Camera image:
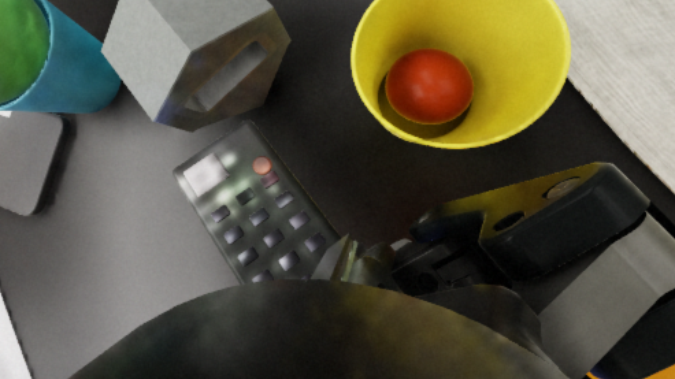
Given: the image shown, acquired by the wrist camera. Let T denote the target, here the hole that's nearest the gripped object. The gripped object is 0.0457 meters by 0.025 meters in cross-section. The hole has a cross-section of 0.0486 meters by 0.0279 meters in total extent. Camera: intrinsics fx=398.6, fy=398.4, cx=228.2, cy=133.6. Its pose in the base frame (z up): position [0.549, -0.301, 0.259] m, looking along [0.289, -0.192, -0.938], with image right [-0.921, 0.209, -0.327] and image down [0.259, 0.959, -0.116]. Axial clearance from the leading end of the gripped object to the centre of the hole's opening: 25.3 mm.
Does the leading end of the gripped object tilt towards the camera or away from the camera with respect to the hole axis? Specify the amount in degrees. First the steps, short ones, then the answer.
If it were straight, the gripped object would be seen about 73° from end-on
It's seen about 67° from end-on
Its back end leans 73 - 67 = 6° towards the camera, so its leading end points away from the camera
Answer: away, 6°
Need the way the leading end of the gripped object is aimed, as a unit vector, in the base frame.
[0.42, -0.90, -0.11]
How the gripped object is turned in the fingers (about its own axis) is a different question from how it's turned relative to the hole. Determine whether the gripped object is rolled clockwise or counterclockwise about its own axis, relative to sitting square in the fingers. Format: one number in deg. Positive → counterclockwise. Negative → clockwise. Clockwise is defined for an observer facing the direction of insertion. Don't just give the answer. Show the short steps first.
Across its leading end, its midline runs from x=177, y=175 to x=252, y=123
Square in the fingers, that would run from x=179, y=177 to x=250, y=121
So it's rolled about 9° clockwise
Answer: -9
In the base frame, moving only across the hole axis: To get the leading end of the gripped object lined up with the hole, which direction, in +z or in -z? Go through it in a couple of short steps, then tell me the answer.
Move right ≈ 27.0 mm, along [-0.88, -0.44, -0.16]
Move away from the camera ≈ 1.9 mm, along [0.15, 0.07, -0.99]
z: 27.0 × -0.16 + 1.9 × -0.99 = -6.2 mm
Answer: -z
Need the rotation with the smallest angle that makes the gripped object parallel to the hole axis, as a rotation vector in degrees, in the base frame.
[-6, -3, 2]
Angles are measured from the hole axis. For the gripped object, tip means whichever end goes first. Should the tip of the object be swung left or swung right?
It should be swung left.
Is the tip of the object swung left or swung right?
It's swung right.
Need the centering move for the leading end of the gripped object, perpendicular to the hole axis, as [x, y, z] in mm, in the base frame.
[-23.5, -11.8, -6.3]
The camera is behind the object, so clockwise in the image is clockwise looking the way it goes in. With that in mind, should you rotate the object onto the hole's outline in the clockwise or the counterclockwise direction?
Rotate it in the counterclockwise direction.
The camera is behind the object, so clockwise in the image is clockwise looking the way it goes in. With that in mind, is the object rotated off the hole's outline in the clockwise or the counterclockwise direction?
It's rotated off in the clockwise direction.
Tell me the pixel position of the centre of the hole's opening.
x=227, y=78
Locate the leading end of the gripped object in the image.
x=214, y=149
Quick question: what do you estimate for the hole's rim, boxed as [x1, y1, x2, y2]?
[184, 41, 268, 112]
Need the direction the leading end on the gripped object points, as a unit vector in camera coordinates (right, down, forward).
[-0.54, -0.74, 0.40]
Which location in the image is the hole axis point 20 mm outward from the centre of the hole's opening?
x=251, y=107
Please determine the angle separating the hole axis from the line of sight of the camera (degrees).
66°
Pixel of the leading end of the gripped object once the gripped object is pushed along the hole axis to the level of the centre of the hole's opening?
x=185, y=111
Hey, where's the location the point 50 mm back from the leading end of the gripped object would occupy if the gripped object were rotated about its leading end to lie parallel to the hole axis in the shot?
x=280, y=233
